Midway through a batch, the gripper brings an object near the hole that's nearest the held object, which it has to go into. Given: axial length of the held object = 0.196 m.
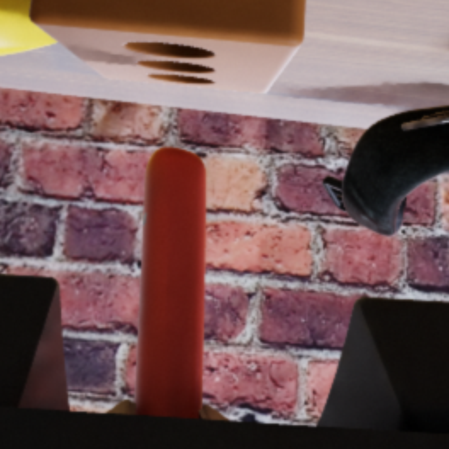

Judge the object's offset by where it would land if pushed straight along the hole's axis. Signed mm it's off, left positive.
-2.2 mm
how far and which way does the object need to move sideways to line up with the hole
2.2 mm left
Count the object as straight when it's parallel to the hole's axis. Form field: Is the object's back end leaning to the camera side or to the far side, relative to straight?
The back end leans 29° to the camera side.
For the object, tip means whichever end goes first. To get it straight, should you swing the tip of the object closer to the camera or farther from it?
closer
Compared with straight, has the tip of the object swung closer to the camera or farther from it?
farther
